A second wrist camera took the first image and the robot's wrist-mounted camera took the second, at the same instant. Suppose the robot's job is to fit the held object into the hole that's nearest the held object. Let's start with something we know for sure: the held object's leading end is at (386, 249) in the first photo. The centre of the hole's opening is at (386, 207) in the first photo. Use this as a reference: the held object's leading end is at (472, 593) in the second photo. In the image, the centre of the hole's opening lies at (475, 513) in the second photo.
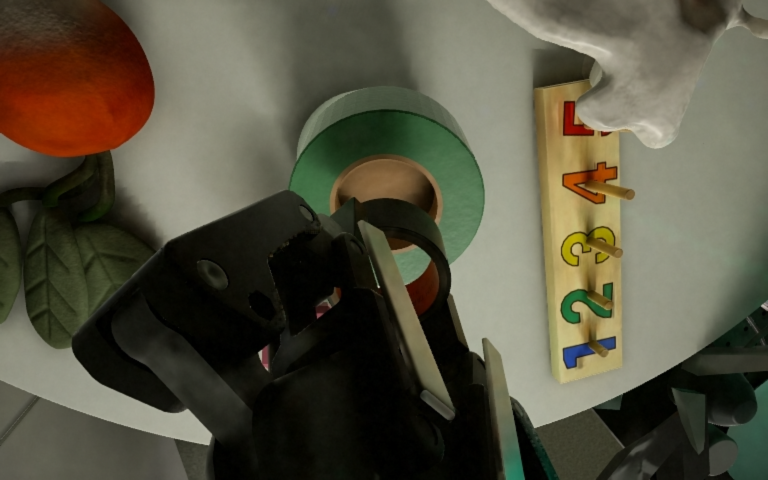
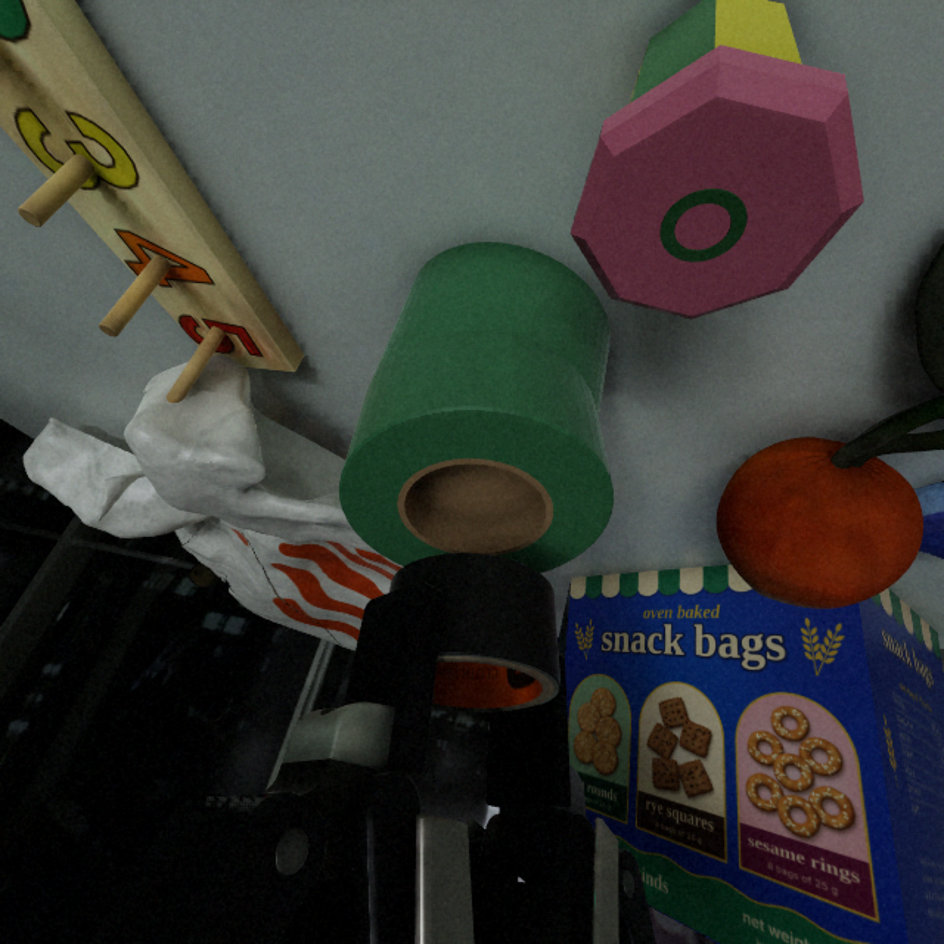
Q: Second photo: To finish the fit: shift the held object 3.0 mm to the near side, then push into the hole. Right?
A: Not yet. That move goes the wrong way. Swing the held object's back end 2.9° to the near side, pivoting on its leading end. Shift the held object 3.0 mm to the far side. Then guide it straight in.
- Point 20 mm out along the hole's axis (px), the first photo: (386, 229)
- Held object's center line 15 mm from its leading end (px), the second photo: (469, 646)
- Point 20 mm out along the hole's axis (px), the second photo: (472, 564)
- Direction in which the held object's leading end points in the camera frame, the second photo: [0.05, -0.76, 0.65]
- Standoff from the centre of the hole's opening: 31.7 mm
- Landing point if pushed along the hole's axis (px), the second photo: (476, 507)
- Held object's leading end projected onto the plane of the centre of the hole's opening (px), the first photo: (385, 213)
